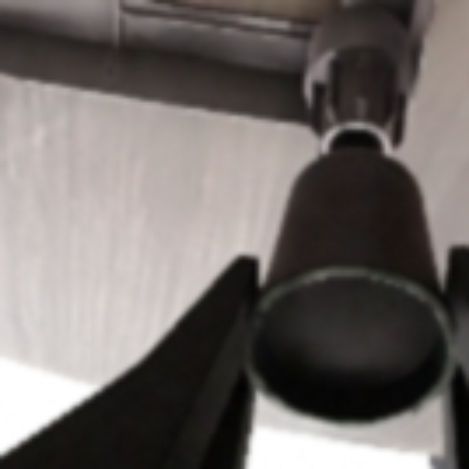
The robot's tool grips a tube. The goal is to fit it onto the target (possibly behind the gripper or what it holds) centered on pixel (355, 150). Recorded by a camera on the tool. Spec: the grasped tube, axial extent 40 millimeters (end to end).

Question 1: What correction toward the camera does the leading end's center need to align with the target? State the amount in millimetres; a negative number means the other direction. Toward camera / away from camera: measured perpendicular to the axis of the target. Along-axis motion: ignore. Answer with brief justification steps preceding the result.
Leading end at (355, 204), target at (355, 150)
Gap along the axis ≈ 24.9 mm
Pushed straight on, it lands at (358, 118)
Its miss has a component of 31.8 px toward the camera
Scale that way ≈ 4.03 px/mm
Offset = 31.8 / 4.03 = 7.9 mm
Answer: -7.9
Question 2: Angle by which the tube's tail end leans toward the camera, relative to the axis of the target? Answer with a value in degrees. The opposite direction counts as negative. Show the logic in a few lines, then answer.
If it were straight, the tube would be seen about 42° from end-on
It's seen about 29° from end-on
Its tail end leans 42 - 29 = 13° toward the camera, so its leading end points away from the camera
Answer: 13
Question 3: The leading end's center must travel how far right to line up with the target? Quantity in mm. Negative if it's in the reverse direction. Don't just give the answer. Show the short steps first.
Leading end at (355, 204), target at (355, 150)
Gap along the axis ≈ 24.9 mm
Pushed straight on, it lands at (358, 118)
Its miss has a component of 1.9 px right
Scale that way ≈ 5.09 px/mm
Offset = 1.9 / 5.09 = 0.4 mm
Answer: -0.4
